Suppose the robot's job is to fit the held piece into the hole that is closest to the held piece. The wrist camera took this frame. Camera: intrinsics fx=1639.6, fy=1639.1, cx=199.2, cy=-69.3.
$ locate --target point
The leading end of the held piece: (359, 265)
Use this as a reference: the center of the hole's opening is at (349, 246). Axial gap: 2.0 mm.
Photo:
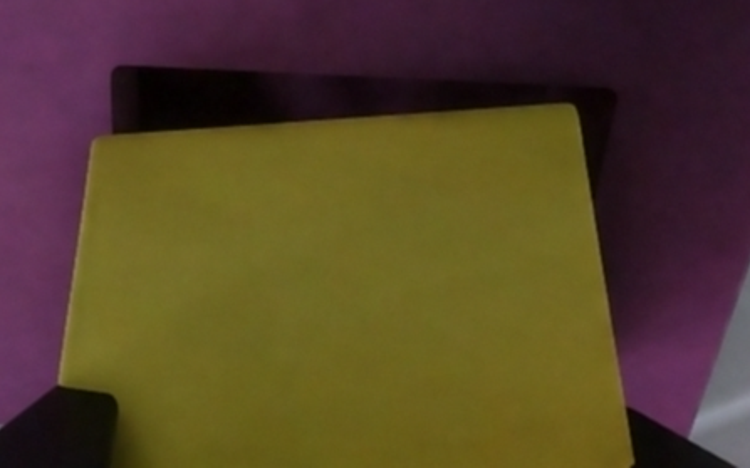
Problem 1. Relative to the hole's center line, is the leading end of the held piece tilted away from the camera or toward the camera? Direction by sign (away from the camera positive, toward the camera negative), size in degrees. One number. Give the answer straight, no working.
-3
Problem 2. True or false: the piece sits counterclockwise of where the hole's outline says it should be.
True.
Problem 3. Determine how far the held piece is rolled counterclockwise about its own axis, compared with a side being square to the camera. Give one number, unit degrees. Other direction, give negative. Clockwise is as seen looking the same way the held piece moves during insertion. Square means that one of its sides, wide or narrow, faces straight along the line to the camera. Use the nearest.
+5
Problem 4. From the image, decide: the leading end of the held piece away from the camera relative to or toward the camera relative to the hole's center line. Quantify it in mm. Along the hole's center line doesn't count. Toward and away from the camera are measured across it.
toward, 0.1 mm
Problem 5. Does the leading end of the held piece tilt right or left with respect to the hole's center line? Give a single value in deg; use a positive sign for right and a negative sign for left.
0
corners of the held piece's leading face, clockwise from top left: (90, 132), (584, 97), (591, 381), (178, 399)
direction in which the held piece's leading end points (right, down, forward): [0.06, -0.67, 0.74]
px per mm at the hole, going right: 13.0
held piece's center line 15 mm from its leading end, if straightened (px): (363, 436)
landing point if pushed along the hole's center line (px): (358, 245)
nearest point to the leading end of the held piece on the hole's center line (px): (349, 266)
